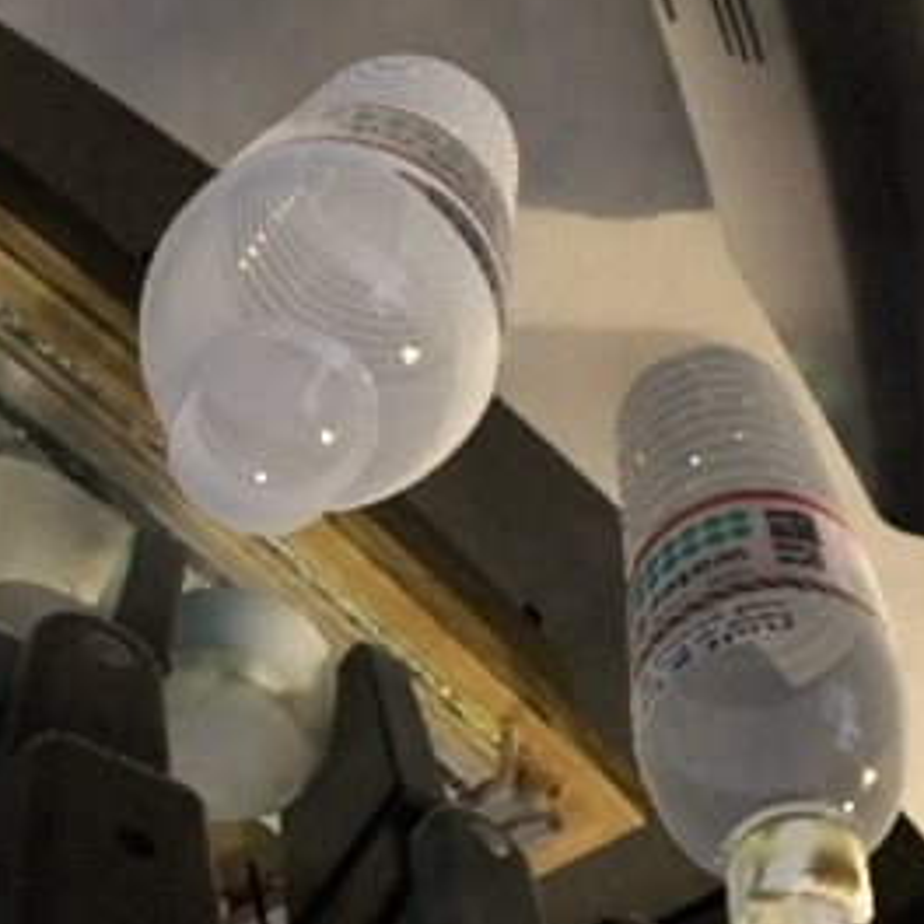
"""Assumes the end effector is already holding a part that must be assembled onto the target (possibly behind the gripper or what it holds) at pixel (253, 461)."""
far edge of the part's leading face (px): (198, 746)
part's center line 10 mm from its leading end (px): (217, 727)
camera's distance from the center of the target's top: 14.1 cm
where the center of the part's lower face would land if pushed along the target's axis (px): (271, 569)
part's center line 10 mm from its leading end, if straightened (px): (209, 729)
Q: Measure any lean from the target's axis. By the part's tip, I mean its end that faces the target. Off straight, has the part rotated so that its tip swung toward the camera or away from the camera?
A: Away from the camera
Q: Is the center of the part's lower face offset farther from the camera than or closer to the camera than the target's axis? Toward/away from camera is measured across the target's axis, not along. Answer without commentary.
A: farther
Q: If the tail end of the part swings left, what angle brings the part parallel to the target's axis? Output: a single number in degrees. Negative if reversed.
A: 4
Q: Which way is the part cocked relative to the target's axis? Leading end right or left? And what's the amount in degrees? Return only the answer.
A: 4 degrees left
